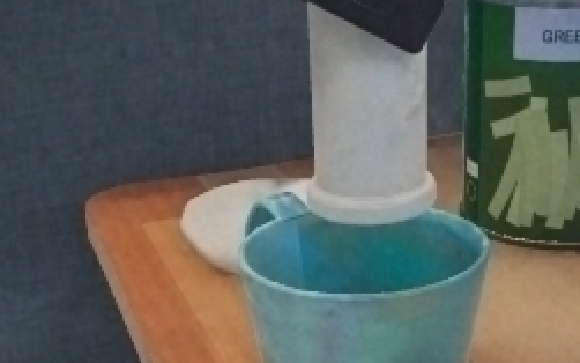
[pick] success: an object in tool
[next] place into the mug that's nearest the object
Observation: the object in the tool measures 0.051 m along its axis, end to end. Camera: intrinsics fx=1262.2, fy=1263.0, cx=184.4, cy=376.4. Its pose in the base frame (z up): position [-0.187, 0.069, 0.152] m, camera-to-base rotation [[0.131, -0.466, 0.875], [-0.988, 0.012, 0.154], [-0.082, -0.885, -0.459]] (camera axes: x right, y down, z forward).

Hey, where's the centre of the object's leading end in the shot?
[371, 202]
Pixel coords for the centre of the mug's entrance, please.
[362, 245]
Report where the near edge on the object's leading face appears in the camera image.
[371, 226]
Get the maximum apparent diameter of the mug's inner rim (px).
238 px
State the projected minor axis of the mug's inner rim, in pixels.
88 px
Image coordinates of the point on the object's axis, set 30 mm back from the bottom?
[368, 74]
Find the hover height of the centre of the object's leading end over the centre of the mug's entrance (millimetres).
10.3 mm
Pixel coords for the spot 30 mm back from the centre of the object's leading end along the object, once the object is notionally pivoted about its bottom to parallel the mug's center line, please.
[369, 73]
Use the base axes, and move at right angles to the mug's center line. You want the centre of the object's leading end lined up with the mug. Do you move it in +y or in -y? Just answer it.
+y
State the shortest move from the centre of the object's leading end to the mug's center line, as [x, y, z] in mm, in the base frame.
[-0.8, 2.2, 0.0]
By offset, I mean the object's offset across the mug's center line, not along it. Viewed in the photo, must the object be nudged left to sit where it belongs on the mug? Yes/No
Yes
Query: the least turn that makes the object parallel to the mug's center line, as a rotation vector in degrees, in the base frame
[0, 1, 0]
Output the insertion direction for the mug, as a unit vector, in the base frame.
[0.00, 0.00, -1.00]
